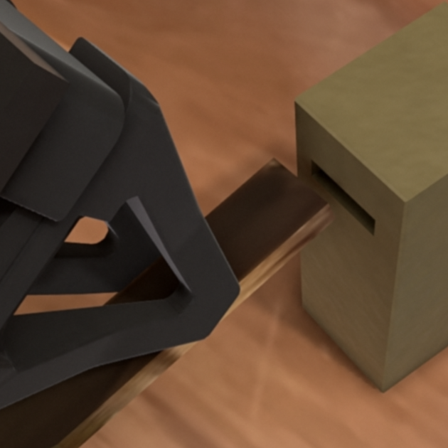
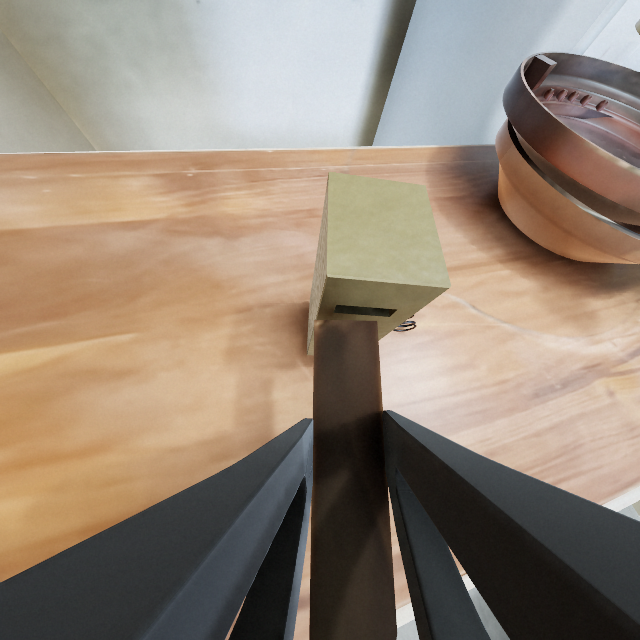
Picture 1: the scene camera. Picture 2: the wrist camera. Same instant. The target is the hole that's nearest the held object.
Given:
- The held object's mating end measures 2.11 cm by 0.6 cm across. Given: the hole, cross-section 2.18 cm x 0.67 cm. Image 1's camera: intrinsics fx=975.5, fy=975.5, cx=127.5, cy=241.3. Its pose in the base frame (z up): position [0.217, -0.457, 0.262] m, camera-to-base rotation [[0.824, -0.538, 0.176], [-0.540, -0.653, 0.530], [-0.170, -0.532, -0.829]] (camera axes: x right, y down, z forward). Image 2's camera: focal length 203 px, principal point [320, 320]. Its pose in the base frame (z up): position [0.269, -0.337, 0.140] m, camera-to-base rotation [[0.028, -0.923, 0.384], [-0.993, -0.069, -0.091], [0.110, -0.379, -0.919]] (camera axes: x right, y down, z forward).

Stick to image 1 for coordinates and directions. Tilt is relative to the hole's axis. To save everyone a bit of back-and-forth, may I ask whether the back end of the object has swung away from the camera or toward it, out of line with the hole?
Away

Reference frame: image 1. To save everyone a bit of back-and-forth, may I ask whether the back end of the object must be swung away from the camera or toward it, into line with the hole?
Toward

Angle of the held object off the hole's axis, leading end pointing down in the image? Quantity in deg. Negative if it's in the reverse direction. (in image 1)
-7

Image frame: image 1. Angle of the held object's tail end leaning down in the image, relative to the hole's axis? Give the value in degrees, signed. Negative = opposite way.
7

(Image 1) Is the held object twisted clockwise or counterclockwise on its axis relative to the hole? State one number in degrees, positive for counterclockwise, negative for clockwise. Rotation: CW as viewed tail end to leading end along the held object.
12

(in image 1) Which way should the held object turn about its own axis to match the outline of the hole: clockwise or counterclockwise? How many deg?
12° clockwise

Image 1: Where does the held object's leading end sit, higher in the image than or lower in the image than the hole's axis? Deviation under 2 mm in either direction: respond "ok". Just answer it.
Higher

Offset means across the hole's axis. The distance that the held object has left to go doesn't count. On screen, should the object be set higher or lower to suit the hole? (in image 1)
lower

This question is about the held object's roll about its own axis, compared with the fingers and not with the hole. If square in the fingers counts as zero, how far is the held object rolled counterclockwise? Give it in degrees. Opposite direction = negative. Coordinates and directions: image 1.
-1

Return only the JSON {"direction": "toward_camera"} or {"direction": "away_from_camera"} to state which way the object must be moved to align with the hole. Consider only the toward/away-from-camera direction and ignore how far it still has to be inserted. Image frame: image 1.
{"direction": "toward_camera"}
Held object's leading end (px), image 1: [305, 186]
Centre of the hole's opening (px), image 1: [342, 197]
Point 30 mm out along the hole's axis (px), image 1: [235, 269]
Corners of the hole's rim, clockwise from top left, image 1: [311, 158], [375, 220], [374, 236], [311, 175]
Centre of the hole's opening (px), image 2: [364, 311]
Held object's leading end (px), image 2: [345, 321]
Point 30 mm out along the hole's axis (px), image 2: [370, 401]
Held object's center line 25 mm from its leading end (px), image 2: [346, 397]
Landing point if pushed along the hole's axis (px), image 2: [344, 309]
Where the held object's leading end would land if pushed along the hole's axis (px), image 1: [321, 175]
